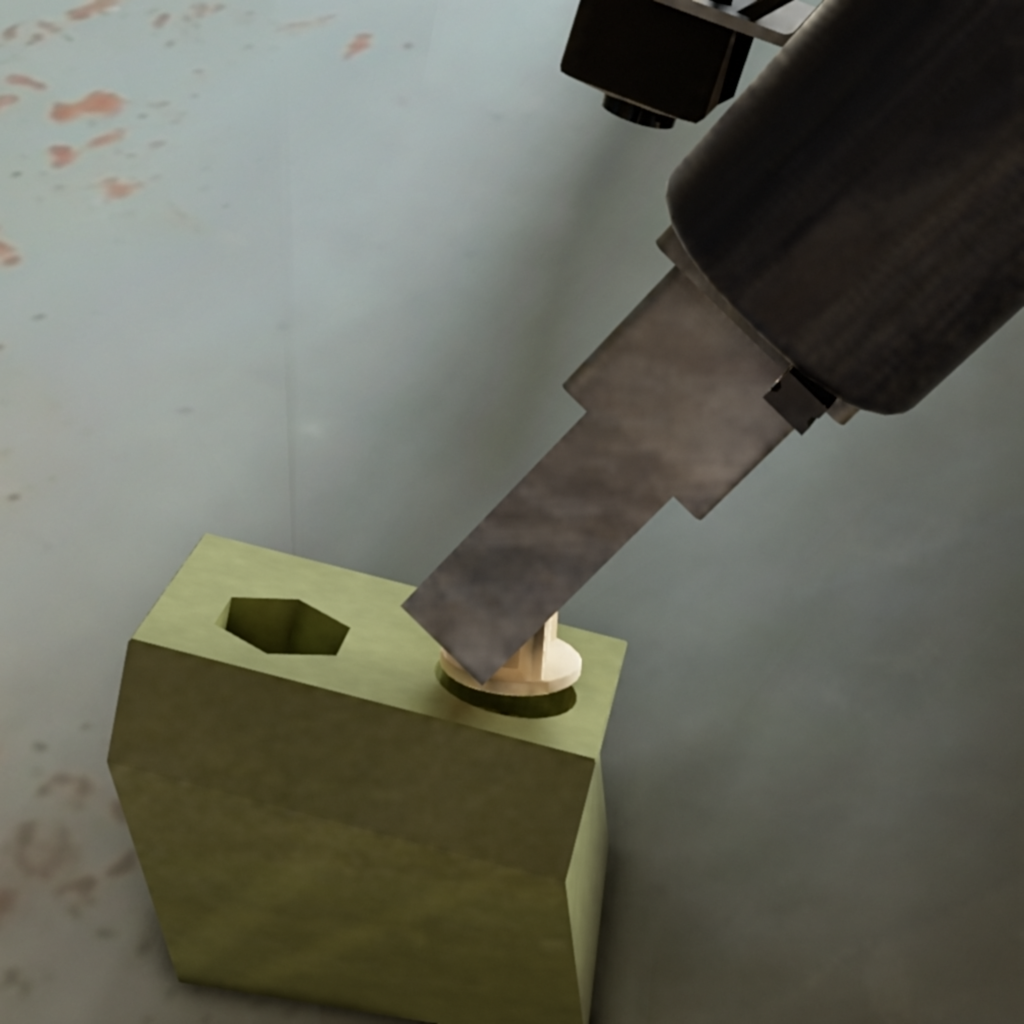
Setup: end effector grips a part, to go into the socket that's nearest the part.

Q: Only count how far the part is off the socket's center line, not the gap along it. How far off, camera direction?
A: 3.8 mm too close to the camera.
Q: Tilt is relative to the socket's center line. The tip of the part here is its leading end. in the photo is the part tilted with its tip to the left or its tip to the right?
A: right
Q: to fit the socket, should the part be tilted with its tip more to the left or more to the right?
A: left
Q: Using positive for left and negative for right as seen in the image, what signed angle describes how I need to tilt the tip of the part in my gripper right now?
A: 7.5°
